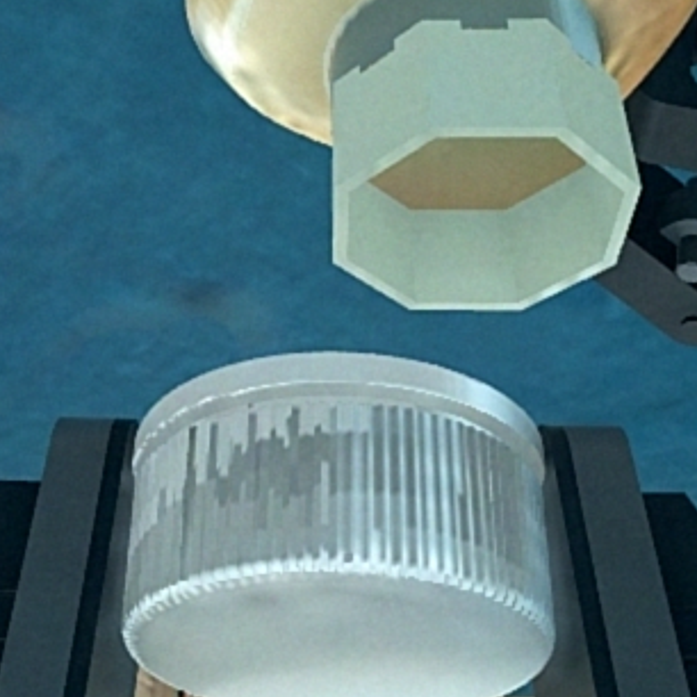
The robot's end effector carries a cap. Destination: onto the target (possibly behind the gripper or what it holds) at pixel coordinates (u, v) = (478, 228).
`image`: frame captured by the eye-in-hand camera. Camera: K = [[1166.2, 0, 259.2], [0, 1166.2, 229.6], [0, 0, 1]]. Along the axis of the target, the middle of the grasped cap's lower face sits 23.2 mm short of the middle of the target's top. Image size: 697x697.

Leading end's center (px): (336,460)
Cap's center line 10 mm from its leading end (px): (335,565)
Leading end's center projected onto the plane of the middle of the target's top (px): (335,256)
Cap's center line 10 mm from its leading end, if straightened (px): (336,566)

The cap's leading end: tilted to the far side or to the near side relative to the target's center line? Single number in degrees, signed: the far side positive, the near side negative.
0.7

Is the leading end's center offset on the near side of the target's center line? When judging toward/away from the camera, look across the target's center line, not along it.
No

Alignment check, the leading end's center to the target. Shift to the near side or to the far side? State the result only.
Near side

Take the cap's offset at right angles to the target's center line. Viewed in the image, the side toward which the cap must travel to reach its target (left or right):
Right

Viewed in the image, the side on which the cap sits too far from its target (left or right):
Left
